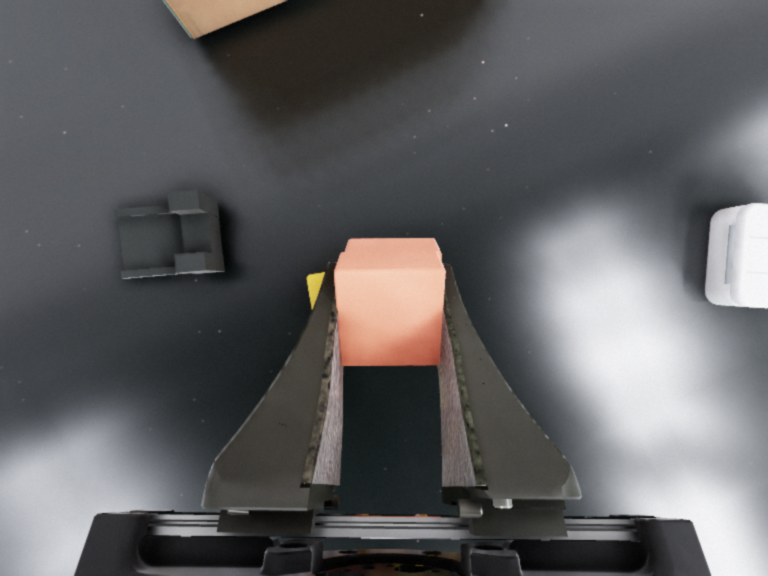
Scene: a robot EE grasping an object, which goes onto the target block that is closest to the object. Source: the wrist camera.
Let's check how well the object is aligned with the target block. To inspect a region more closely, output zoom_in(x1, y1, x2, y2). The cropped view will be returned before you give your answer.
zoom_in(230, 110, 530, 410)
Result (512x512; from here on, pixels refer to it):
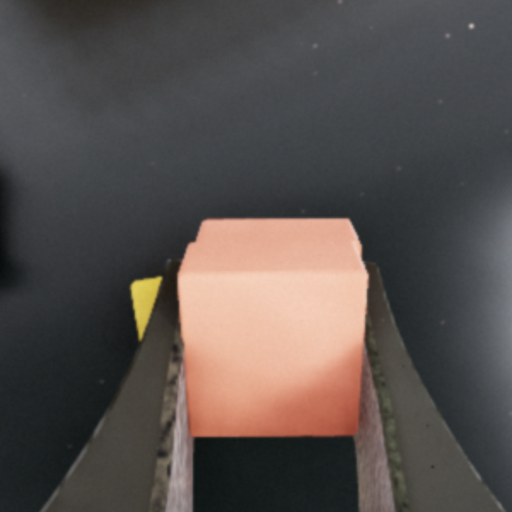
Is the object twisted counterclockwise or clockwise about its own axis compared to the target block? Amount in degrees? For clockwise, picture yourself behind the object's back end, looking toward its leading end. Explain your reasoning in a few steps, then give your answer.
Across its leading end, its midline runs from [205, 291] to [347, 289]
Matched to the target block, that would run from [206, 300] to [346, 280]
So it's rolled about 8° clockwise
Answer: clockwise, 8°
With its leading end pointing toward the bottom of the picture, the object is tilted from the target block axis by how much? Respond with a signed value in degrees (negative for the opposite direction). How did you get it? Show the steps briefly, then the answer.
Leading end at [276, 290]
30 mm back along its center line: [279, 353]
If it were straight, that would be at [291, 291]
The difference has a component of 62.8 px toward the bottom of the picture
At about 5.37 px/mm, that's 62.8 / 5.37 = 11.7 mm
Its back end leans asin(11.7 / 30) = 23° that way, so its leading end points toward the top of the picture
Answer: -23
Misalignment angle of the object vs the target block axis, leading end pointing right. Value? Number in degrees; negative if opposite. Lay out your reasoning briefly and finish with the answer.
Leading end at [276, 290]
30 mm back along its center line: [279, 353]
If it were straight, that would be at [291, 291]
The difference has a component of 10.6 px left
At about 5.35 px/mm, that's 10.6 / 5.35 = 2.0 mm
Its back end leans asin(2.0 / 30) = 4° that way, so its leading end points right
Answer: +4
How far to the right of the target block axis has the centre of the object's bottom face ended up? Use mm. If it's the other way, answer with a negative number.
+14.8
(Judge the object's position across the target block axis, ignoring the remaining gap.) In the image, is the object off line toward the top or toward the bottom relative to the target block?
Toward the top
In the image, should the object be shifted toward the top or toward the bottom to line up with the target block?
Toward the bottom
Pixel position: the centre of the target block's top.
[212, 338]
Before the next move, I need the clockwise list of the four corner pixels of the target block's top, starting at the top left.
[128, 281], [272, 258], [295, 394], [152, 420]
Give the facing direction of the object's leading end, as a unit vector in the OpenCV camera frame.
[0.00, -0.41, 0.91]
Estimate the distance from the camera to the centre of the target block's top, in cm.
15.0 cm
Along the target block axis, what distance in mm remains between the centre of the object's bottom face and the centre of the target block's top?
Can't tell exactly from nearly end-on: probably 6 to 22 mm. A look from the side would settle it.
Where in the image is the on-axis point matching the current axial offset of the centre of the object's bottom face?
[212, 342]
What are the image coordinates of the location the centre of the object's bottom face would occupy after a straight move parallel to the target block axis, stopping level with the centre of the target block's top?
[272, 290]
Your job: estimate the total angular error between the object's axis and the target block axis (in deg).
23°
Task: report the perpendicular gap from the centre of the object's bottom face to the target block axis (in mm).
19.0 mm
